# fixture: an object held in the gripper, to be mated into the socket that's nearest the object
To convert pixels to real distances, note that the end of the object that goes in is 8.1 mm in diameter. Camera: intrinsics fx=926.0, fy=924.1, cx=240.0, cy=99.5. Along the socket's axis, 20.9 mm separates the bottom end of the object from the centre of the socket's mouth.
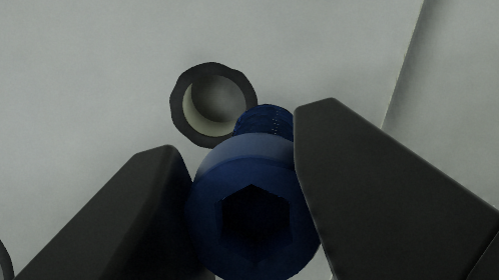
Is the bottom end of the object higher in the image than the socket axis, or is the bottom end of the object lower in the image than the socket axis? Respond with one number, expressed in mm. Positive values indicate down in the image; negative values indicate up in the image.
-1.1
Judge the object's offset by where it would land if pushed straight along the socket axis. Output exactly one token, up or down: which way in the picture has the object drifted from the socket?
up
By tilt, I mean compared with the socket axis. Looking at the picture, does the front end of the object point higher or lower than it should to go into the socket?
higher
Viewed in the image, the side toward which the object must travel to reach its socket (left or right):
Left
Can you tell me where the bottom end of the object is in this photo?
(267, 135)
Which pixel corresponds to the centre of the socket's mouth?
(213, 106)
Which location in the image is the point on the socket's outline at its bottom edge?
(214, 138)
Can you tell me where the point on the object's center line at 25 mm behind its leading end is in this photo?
(255, 211)
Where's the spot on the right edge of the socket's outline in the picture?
(246, 107)
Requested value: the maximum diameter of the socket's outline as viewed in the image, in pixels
65 px
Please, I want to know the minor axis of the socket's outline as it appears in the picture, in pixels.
62 px
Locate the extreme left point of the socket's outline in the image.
(181, 106)
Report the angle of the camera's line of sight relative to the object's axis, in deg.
16.5°
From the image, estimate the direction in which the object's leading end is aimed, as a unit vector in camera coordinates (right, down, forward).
[0.07, -0.24, 0.97]
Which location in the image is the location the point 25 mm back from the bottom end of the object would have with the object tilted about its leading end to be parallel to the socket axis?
(252, 201)
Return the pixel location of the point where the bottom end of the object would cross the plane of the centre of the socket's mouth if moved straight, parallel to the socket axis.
(275, 100)
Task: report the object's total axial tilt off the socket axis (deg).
2.4°
